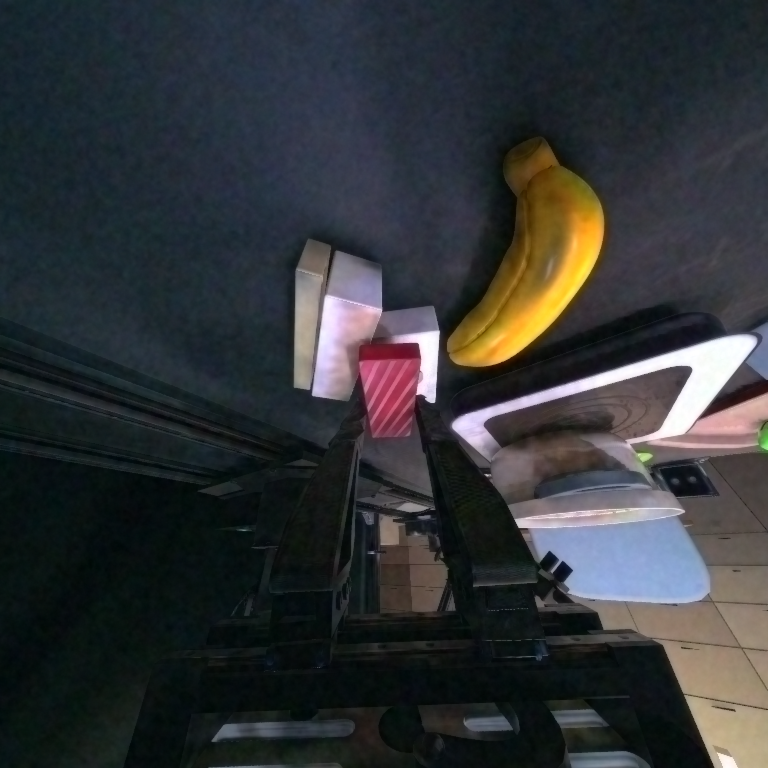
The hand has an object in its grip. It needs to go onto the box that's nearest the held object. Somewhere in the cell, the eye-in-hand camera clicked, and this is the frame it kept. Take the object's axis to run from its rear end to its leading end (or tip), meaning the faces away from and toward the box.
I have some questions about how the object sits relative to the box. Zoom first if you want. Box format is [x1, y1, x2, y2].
[350, 310, 470, 430]
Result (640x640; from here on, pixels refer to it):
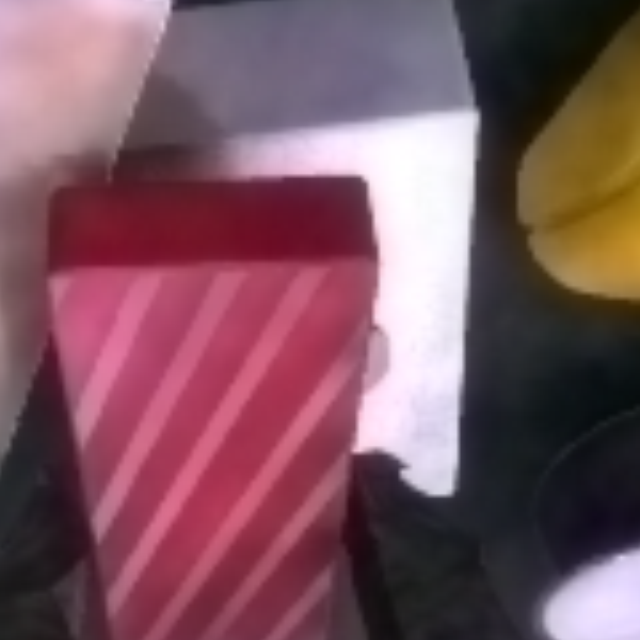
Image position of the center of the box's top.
(308, 364)
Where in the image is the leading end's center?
(212, 444)
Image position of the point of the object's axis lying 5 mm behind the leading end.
(215, 486)
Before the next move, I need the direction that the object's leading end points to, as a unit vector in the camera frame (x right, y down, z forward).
[-0.03, -0.81, 0.58]
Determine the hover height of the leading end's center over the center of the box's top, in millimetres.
17.6
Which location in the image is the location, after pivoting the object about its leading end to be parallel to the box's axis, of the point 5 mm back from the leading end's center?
(214, 486)
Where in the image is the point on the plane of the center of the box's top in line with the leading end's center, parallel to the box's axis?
(208, 310)
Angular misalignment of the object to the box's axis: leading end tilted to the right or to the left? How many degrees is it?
1° left
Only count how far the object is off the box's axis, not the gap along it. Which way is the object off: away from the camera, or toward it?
toward
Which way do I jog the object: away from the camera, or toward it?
away
